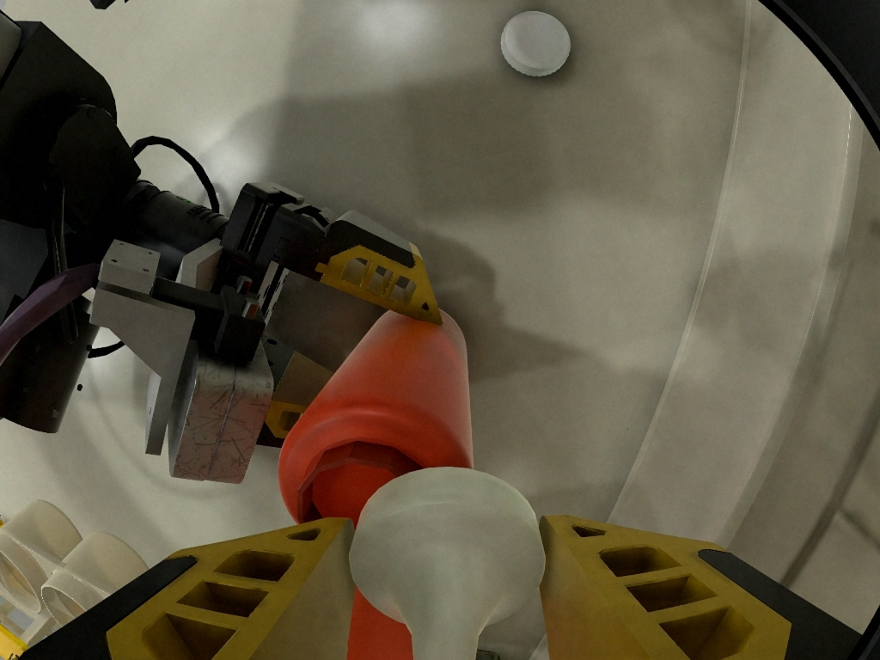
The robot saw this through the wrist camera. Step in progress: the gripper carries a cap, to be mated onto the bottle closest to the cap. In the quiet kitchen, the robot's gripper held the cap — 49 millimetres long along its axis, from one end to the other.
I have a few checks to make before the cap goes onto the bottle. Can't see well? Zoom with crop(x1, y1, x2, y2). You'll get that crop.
crop(200, 140, 720, 660)
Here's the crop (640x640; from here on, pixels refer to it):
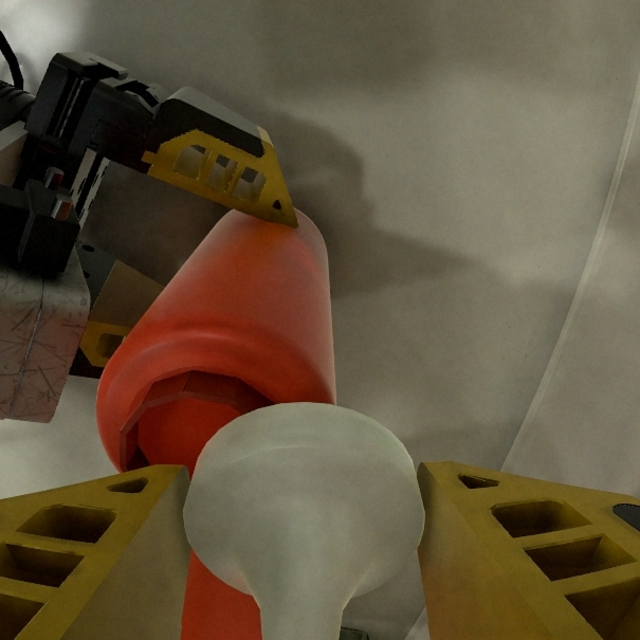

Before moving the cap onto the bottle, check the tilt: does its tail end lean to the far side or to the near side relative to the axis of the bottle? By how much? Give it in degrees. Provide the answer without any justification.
Far side, 1°

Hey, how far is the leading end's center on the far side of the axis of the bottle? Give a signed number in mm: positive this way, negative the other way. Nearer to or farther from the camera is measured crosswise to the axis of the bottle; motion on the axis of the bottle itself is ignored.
-5

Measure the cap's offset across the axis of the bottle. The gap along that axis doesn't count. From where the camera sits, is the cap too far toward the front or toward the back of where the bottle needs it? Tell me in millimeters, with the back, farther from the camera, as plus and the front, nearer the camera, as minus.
-5 mm

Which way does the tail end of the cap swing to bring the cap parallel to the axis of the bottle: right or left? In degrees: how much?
0°

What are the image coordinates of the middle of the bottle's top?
(201,467)

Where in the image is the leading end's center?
(304,490)

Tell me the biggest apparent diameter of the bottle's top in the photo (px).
174 px

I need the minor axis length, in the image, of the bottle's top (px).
131 px

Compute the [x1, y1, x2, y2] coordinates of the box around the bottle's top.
[118, 393, 288, 528]

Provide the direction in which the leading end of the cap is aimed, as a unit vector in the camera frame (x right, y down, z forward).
[0.03, -0.26, 0.97]

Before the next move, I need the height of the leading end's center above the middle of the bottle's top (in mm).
7 mm

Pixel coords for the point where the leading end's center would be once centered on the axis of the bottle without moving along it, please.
(194,490)

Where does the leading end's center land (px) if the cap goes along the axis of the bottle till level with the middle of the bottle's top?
(305,465)

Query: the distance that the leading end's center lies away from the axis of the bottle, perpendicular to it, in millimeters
20 mm
